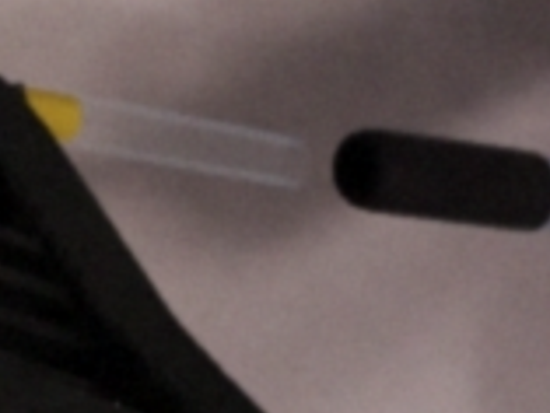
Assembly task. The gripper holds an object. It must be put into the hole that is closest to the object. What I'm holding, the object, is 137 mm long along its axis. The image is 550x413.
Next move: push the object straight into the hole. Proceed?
No. Tilt the object's back end 3 degrees farther from the camera, pivoting on its leading end. Shift the object 0.7 mm up in the image. Then guide it straight in.
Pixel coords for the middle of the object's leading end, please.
(294, 163)
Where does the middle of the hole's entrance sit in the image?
(357, 167)
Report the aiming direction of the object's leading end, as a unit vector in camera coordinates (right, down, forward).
[0.81, 0.24, 0.54]
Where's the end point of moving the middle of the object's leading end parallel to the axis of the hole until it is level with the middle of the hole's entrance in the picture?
(354, 173)
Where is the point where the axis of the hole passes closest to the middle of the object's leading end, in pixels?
(297, 157)
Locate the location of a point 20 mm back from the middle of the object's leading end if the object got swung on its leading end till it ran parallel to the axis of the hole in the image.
(146, 138)
